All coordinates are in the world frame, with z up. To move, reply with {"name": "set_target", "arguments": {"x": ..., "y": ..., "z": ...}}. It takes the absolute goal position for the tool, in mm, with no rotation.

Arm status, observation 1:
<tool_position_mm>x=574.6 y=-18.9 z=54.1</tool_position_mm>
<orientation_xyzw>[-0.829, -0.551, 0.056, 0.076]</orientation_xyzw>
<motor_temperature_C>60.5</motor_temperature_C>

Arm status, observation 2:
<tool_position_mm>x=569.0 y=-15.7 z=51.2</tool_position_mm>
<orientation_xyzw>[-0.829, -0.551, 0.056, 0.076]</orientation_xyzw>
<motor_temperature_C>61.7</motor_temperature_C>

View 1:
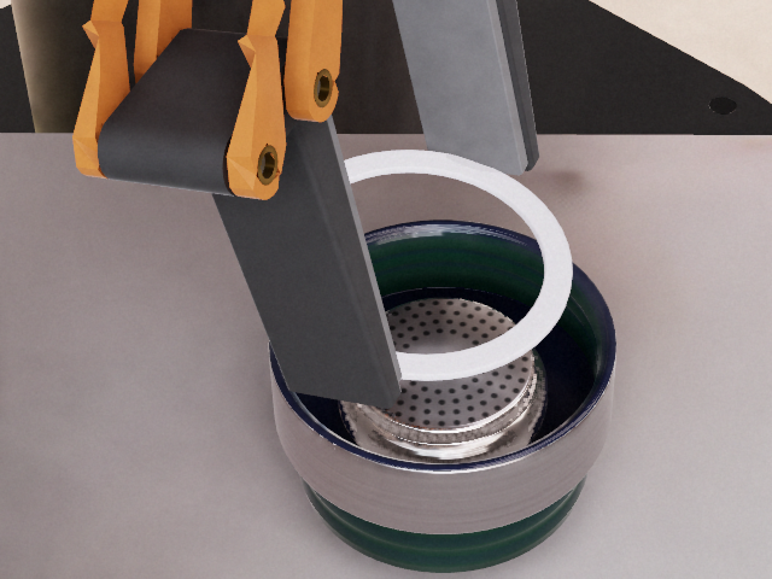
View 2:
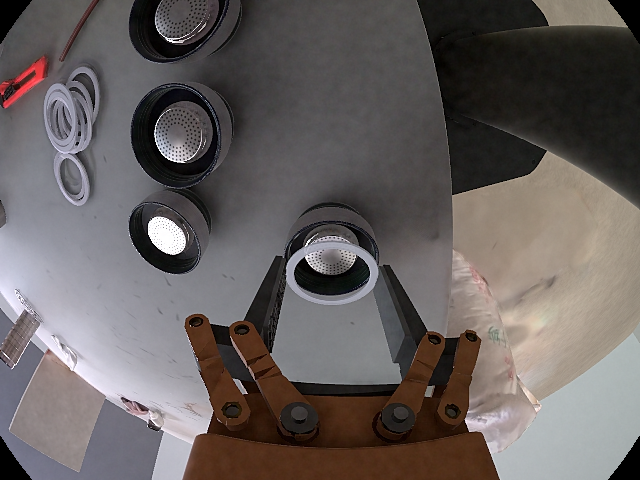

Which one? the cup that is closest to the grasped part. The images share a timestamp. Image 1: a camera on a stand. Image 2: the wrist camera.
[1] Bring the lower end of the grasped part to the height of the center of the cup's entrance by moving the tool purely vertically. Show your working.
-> Now at x=569.0 y=-15.7 z=51.2
Move by x=0.0 y=0.0 z=-18.9
x: 569.0 + 0.0 = 569.0
y: -15.7 + 0.0 = -15.7
z: 51.2 - 18.9 = 32.3
Final answer: {"name": "set_target", "arguments": {"x": 569.0, "y": -15.7, "z": 32.3}}
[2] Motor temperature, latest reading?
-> 61.7 C
